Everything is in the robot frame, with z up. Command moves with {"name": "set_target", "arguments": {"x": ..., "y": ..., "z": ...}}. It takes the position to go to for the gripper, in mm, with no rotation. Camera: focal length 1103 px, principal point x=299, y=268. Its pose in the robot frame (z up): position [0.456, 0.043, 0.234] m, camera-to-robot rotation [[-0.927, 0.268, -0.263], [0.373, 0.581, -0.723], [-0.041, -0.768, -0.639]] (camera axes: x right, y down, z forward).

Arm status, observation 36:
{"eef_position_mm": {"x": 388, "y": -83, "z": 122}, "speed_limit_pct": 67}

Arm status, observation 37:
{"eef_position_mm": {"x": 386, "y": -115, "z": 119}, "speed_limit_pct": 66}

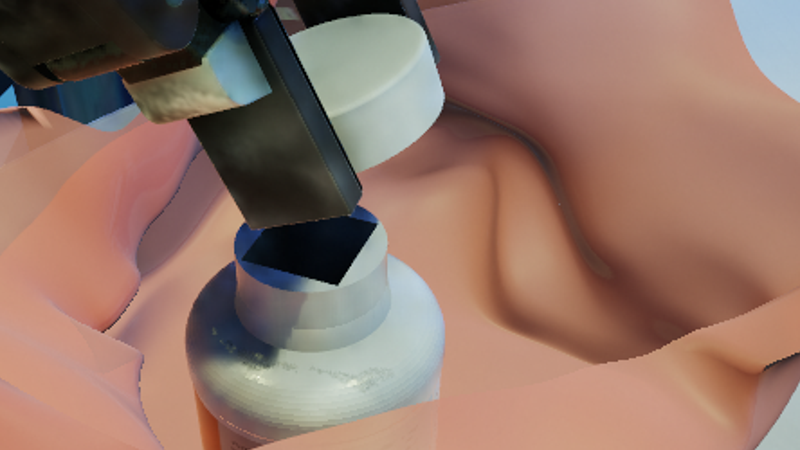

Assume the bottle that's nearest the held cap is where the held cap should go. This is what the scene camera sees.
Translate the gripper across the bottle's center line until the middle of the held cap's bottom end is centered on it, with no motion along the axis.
{"name": "set_target", "arguments": {"x": 392, "y": -118, "z": 119}}
